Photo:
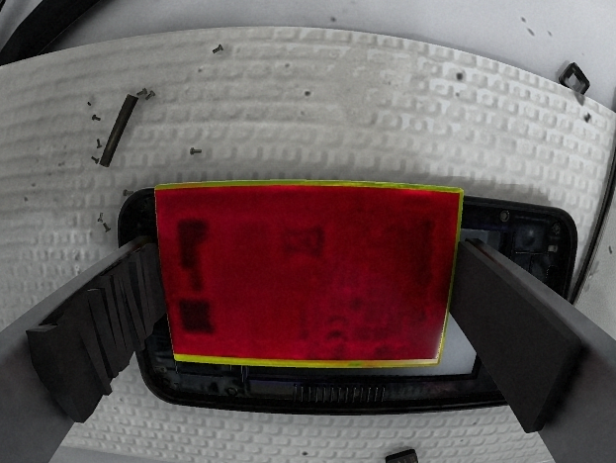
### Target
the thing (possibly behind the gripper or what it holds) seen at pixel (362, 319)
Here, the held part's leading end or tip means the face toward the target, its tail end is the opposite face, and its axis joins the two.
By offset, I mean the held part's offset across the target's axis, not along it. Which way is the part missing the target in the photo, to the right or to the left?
It's missing it to the left.
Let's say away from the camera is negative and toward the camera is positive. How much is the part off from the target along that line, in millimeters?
+14.8 mm
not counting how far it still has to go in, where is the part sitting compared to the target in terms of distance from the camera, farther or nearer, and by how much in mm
nearer, 14.8 mm
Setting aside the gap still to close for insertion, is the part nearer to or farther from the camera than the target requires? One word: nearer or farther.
nearer
